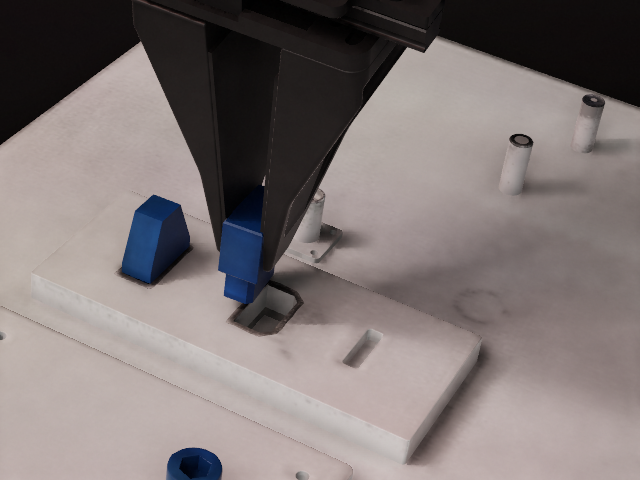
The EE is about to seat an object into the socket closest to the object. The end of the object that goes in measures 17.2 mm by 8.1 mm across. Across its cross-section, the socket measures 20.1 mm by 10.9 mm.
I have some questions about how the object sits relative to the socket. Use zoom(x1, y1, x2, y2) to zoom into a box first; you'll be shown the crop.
zoom(130, 180, 330, 380)
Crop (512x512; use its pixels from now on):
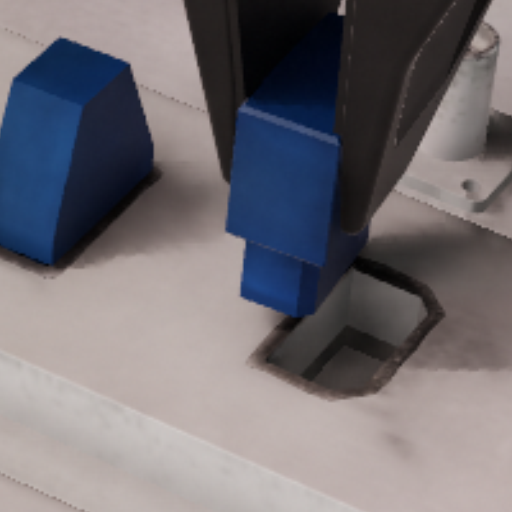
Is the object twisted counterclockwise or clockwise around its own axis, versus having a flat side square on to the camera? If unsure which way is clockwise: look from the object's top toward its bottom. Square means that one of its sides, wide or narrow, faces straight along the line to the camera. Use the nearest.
clockwise
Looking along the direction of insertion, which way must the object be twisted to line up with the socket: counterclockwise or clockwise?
clockwise
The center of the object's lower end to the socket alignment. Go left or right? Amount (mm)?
right, 5.9 mm
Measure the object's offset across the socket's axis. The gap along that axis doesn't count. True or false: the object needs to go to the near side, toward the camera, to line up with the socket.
True
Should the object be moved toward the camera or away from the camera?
toward the camera
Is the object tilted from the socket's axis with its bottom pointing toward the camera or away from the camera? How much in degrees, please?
0°
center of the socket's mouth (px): (353, 330)
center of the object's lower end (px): (306, 264)
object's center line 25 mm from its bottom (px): (329, 79)
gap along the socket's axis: 4.0 mm
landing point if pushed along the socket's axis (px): (303, 293)
